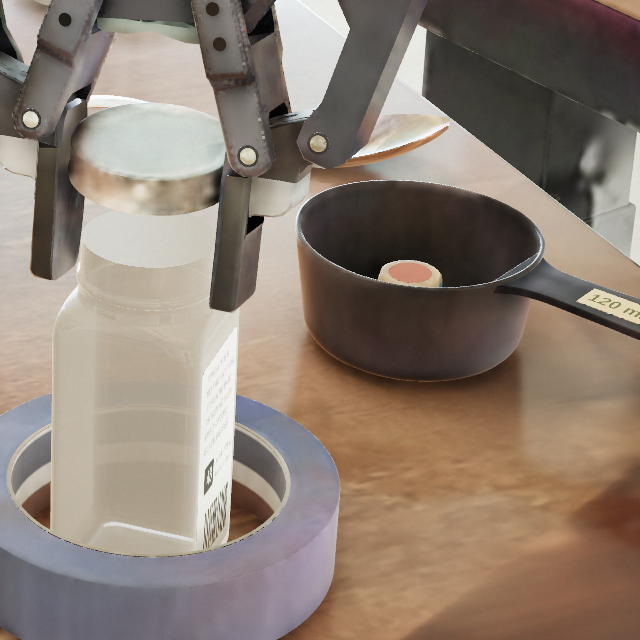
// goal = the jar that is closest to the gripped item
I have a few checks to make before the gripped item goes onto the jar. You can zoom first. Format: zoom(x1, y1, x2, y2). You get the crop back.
zoom(10, 110, 290, 390)
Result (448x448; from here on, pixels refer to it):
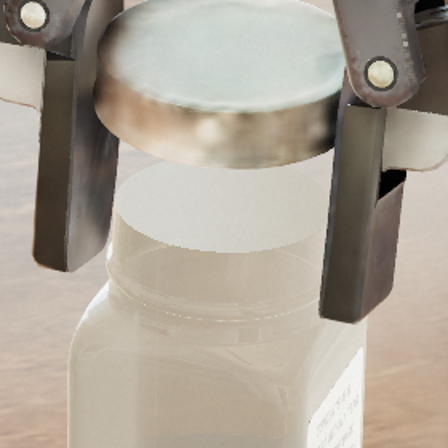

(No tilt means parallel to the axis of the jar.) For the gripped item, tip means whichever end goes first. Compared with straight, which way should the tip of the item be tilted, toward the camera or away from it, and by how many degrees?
Toward the camera, 4°

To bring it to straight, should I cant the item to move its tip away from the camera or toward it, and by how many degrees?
Tip toward the camera, 4°

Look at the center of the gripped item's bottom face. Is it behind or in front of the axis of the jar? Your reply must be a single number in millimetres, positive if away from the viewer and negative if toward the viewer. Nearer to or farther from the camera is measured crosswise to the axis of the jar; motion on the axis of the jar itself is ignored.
5

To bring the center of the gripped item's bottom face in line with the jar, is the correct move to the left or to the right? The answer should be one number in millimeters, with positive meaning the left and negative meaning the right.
0
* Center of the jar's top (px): (223, 201)
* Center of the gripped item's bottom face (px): (228, 103)
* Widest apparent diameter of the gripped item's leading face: 271 px
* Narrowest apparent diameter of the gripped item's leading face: 130 px
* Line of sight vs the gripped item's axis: 61 deg
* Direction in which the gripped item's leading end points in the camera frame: [-0.07, 0.84, 0.53]

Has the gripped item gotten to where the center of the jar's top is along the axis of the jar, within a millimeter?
No
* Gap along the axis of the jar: 16 mm
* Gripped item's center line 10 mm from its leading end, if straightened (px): (230, 49)
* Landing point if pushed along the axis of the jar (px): (226, 187)
